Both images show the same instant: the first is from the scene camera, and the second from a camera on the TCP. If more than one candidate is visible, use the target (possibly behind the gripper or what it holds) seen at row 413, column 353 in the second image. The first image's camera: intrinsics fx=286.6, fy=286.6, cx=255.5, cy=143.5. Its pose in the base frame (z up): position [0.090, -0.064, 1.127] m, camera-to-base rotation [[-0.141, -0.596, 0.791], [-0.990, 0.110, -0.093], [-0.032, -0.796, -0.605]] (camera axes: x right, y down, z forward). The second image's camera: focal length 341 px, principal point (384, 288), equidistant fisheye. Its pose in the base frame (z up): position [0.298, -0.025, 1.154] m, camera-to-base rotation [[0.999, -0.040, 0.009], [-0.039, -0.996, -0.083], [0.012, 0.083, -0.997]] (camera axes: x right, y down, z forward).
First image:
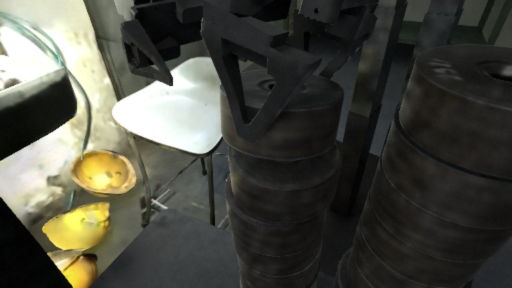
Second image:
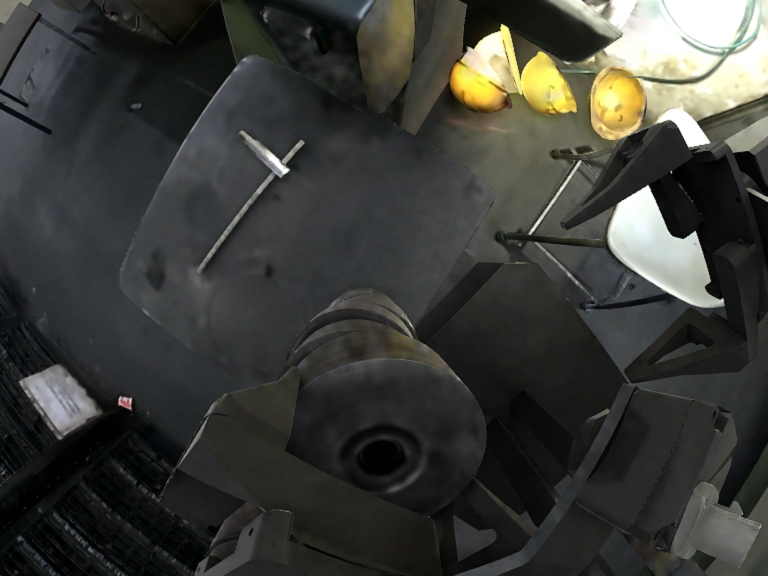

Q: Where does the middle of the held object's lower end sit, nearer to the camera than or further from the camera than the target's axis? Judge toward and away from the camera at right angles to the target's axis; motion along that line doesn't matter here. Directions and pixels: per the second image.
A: nearer
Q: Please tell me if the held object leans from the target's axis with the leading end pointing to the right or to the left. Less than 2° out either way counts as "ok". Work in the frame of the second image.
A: left
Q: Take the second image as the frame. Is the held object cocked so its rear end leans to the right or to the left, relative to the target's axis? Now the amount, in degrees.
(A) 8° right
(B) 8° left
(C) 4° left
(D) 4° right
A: A
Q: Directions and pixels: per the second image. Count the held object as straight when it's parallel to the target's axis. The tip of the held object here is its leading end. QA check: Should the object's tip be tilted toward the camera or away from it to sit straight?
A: The tip should be tilted 3° away from the camera.
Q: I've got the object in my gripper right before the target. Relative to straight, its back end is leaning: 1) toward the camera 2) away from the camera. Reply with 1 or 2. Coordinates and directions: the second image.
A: 2
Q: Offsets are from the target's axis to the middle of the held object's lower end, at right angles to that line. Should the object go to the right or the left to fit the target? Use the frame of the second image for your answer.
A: It should go to the left.
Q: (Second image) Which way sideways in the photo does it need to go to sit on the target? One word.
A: left
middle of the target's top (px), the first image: (284, 147)
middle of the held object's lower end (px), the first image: (278, 130)
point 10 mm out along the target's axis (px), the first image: (284, 138)
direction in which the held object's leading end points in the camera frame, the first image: [-0.03, 0.87, 0.49]
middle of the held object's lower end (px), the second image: (371, 416)
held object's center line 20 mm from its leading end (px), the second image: (376, 436)
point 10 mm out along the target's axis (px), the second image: (352, 421)
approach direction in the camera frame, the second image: [-0.01, -0.08, 1.00]
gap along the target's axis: 11.0 mm
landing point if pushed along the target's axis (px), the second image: (372, 407)
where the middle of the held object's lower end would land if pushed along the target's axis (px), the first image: (277, 140)
